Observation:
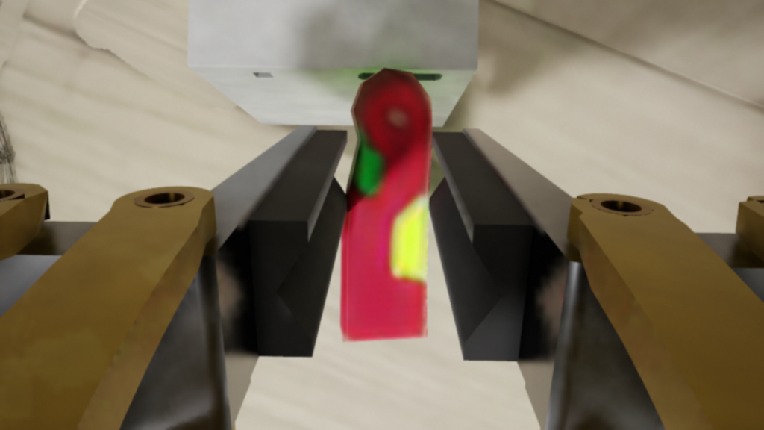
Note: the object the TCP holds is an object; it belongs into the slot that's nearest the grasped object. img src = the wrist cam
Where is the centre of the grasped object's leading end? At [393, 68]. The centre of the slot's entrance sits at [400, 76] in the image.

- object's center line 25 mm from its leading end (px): [390, 170]
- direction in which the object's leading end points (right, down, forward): [0.03, -0.98, -0.21]
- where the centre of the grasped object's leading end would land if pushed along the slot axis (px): [393, 65]
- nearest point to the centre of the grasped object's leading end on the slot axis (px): [400, 79]
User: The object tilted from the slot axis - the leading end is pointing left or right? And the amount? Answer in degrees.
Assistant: right, 1.0°
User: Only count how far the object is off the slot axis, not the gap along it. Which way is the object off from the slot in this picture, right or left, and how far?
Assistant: Left, 1.6 mm
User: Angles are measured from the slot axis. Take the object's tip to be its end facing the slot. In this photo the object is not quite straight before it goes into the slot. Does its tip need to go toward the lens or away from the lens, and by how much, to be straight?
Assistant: Away from the lens, 12.5°
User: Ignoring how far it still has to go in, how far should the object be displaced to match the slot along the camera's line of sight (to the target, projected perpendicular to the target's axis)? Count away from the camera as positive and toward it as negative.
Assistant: +10.0 mm
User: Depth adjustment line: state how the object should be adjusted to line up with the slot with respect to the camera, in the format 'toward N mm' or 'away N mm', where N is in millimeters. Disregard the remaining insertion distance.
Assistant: away 10.0 mm
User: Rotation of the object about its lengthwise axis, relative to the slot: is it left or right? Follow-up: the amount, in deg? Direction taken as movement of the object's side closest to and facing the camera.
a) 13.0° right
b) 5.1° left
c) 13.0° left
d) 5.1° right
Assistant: a
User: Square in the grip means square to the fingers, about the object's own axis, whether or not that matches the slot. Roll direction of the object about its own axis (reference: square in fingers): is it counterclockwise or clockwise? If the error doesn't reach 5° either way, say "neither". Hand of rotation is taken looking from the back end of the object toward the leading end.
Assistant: clockwise
